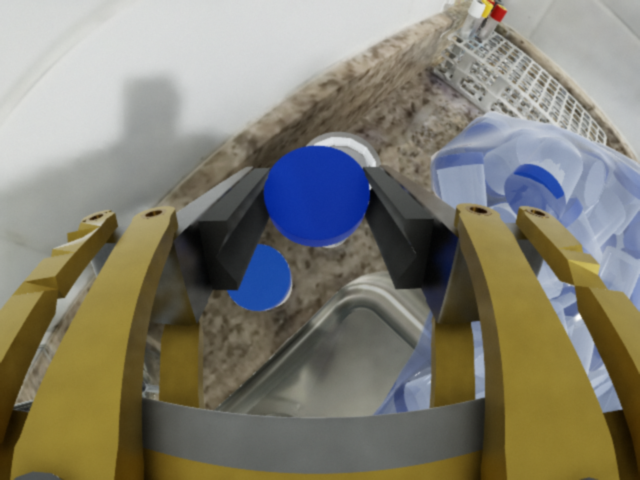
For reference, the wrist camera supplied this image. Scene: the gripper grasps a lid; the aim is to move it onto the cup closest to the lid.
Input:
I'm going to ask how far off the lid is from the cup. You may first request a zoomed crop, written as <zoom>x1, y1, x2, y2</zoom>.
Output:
<zoom>180, 100, 430, 350</zoom>
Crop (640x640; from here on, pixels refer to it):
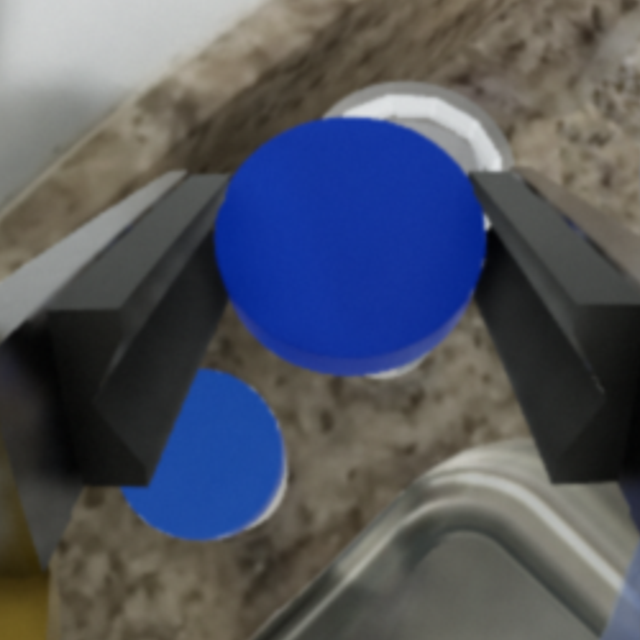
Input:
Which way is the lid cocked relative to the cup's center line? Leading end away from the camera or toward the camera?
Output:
toward
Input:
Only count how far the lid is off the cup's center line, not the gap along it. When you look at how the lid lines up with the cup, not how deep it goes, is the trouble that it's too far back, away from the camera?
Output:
No
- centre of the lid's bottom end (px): (350, 252)
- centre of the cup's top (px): (410, 170)
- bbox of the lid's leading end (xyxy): [223, 146, 477, 375]
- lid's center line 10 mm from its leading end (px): (350, 226)
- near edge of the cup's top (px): (403, 257)
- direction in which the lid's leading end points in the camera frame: [-0.01, 0.29, 0.96]
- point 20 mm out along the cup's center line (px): (419, 117)
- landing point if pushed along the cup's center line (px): (350, 278)
